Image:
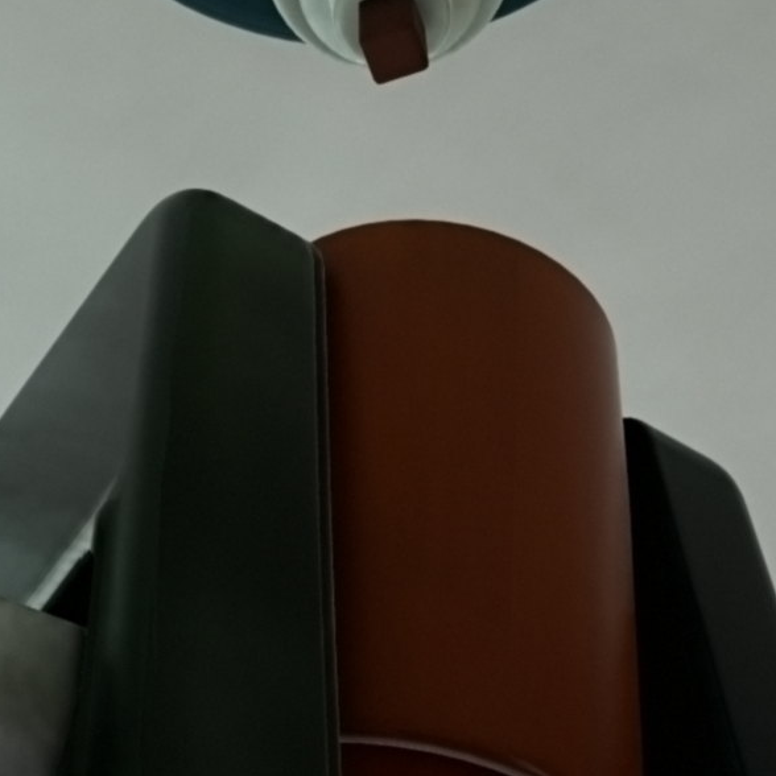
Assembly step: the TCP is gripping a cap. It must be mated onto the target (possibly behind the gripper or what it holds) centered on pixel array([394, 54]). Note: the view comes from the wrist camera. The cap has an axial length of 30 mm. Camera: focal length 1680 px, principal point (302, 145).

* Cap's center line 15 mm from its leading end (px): (402, 618)
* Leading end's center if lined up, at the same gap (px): (407, 279)
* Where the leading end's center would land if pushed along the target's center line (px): (409, 114)
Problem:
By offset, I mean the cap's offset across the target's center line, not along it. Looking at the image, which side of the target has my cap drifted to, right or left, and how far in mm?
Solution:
Right, 0.7 mm
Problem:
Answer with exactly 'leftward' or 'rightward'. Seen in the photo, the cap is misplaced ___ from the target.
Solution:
rightward
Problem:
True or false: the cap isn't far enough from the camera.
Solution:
False
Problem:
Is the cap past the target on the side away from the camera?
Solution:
Yes
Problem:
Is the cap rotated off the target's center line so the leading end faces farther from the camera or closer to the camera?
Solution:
Closer
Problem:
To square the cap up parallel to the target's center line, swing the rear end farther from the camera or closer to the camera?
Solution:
Closer
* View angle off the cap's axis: 48.1 degrees
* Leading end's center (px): (427, 351)
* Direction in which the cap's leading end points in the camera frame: [0.12, -0.65, 0.75]
